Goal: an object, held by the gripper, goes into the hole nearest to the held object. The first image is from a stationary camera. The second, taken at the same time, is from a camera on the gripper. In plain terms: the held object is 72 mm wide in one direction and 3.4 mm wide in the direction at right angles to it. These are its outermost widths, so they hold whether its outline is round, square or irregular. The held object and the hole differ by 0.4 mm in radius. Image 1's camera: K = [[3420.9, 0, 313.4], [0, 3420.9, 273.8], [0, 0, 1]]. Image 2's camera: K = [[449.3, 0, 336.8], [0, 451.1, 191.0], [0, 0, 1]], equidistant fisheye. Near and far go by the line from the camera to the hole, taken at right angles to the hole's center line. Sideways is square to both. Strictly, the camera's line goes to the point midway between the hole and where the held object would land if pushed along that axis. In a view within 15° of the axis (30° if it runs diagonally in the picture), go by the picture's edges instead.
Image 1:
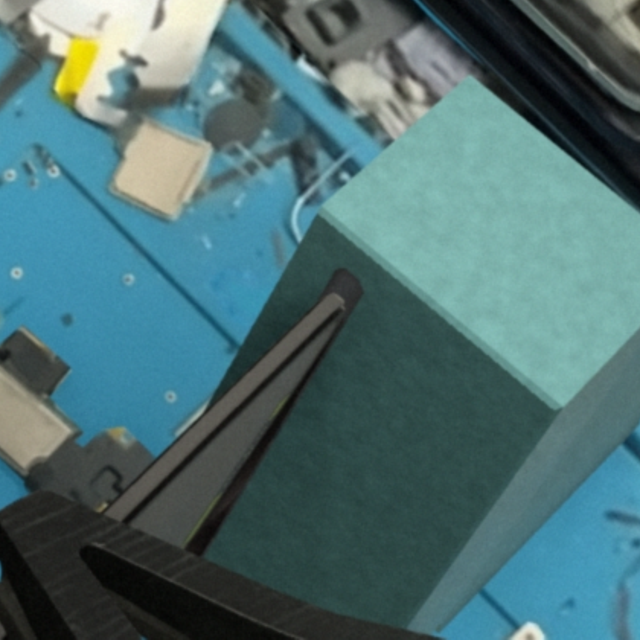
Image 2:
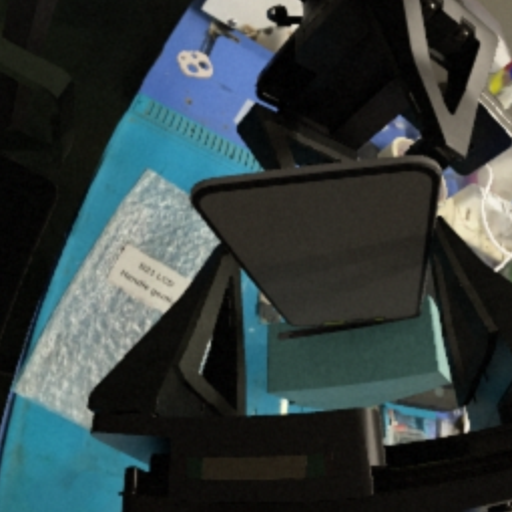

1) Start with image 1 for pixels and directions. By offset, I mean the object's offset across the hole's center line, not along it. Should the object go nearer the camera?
No
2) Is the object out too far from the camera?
No
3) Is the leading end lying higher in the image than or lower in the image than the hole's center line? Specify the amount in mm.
0.9 mm higher
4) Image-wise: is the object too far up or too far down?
Too far up
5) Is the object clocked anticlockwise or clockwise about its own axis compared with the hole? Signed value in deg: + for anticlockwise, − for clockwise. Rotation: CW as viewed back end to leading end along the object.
0
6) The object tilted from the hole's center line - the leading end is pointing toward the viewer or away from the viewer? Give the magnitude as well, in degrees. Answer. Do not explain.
15° away
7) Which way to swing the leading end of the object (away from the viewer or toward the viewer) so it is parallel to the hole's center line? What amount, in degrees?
15° toward
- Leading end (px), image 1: (239, 450)
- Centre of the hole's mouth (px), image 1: (249, 449)
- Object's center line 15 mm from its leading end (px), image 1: (195, 495)
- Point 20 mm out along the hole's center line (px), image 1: (170, 523)
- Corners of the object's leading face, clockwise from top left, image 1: (332, 293), (351, 308), (153, 596), (135, 582)
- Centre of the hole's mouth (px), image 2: (345, 326)
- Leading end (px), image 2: (354, 320)
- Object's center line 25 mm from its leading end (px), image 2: (350, 307)
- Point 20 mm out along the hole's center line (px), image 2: (332, 315)
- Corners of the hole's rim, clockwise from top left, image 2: (288, 331), (407, 311), (408, 318), (288, 338)
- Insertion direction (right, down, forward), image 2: [0.37, 0.53, 0.76]
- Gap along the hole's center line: 7.9 mm
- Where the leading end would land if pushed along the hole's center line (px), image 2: (359, 324)
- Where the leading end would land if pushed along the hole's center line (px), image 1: (270, 421)
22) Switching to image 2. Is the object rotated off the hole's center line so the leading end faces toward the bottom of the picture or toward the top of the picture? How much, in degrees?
3° up
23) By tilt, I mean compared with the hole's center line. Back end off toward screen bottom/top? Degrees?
Toward screen bottom, 3°
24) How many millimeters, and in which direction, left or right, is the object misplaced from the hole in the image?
8.1 mm, right
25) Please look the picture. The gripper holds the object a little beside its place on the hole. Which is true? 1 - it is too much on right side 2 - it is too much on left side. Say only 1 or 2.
1
